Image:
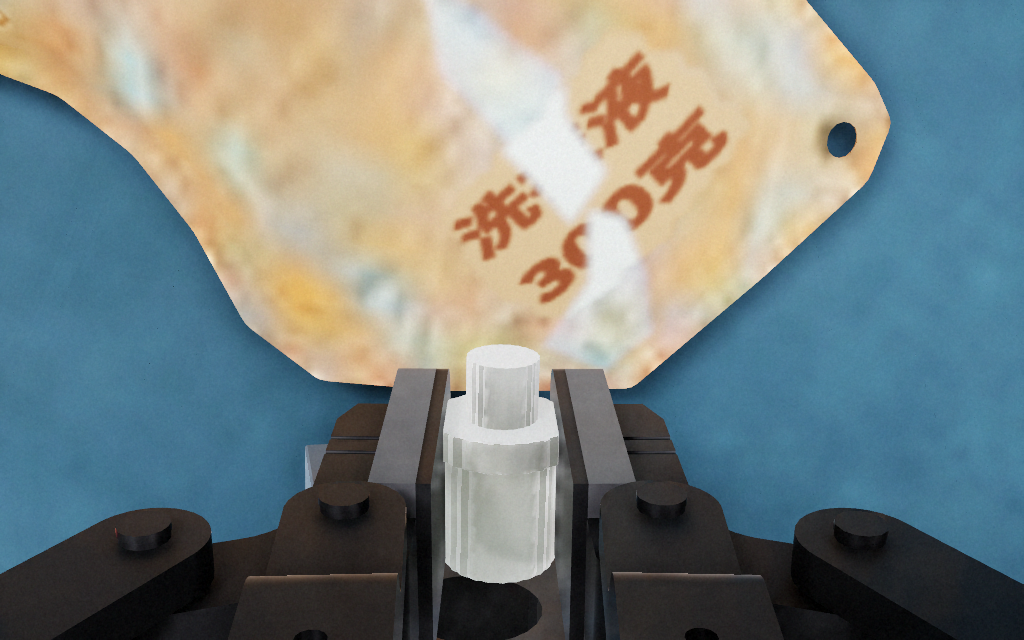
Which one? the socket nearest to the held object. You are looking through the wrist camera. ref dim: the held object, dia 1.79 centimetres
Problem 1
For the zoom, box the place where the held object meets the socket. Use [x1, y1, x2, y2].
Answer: [230, 140, 730, 640]
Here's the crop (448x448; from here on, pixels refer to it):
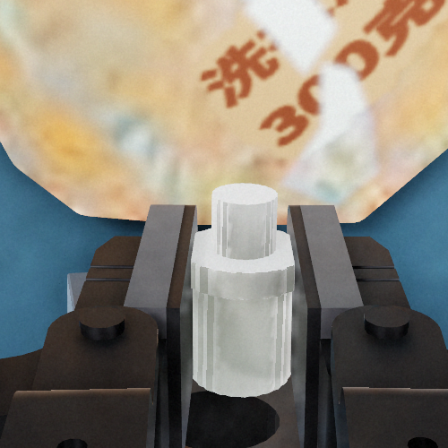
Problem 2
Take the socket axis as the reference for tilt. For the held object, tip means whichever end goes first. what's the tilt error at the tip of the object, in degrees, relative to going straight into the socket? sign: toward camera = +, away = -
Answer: -2°
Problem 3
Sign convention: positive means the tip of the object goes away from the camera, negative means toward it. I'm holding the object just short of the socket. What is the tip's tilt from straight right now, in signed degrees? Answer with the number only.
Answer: 2
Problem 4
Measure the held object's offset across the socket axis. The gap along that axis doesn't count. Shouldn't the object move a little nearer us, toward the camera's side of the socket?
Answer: No
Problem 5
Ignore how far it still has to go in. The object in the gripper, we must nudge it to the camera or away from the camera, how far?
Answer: Away from the camera, 5.1 mm.
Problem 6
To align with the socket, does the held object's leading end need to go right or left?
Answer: left
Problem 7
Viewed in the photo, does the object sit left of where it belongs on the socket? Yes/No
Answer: No
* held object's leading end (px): (240, 374)
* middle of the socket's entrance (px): (218, 419)
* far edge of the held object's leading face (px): (240, 350)
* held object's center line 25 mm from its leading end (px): (244, 213)
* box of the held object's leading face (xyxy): [189, 350, 290, 400]
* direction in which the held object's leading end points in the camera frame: [-0.03, 0.95, 0.30]
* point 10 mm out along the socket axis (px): (220, 358)
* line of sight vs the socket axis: 62°
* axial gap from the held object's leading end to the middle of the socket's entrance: 10.1 mm
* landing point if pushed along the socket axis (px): (238, 436)
